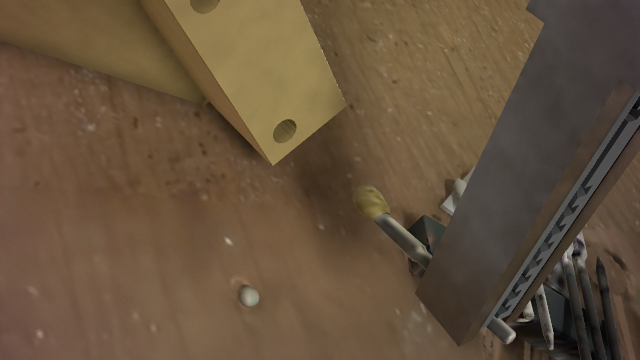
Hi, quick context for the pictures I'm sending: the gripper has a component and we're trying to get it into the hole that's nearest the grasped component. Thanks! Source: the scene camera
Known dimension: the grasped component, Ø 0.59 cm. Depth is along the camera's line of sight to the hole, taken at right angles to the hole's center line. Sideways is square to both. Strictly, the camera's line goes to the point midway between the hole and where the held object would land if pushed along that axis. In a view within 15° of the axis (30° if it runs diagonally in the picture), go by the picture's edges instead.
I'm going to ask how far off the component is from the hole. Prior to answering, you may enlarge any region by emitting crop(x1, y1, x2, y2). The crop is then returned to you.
crop(220, 20, 470, 270)
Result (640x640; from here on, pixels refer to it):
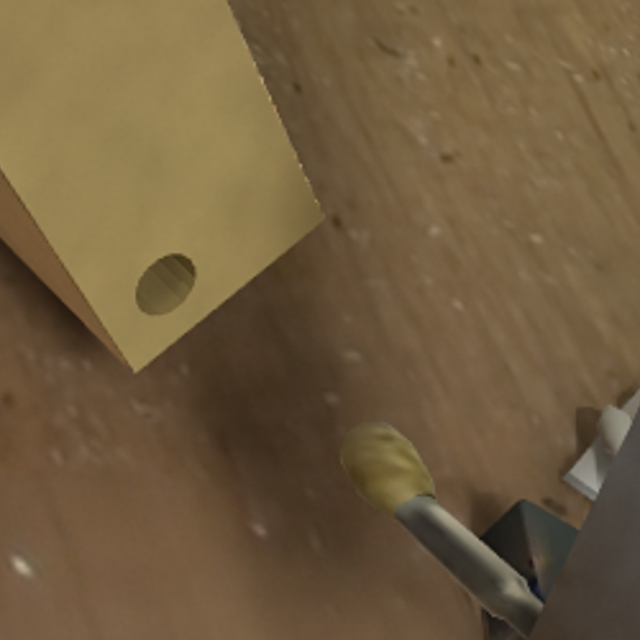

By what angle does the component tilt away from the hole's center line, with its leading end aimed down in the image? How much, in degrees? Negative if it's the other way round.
0
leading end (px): [352, 436]
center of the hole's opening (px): [165, 285]
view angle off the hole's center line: 47 deg

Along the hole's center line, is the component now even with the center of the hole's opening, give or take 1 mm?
no
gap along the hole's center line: 27.7 mm
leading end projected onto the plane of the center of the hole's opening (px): [174, 270]
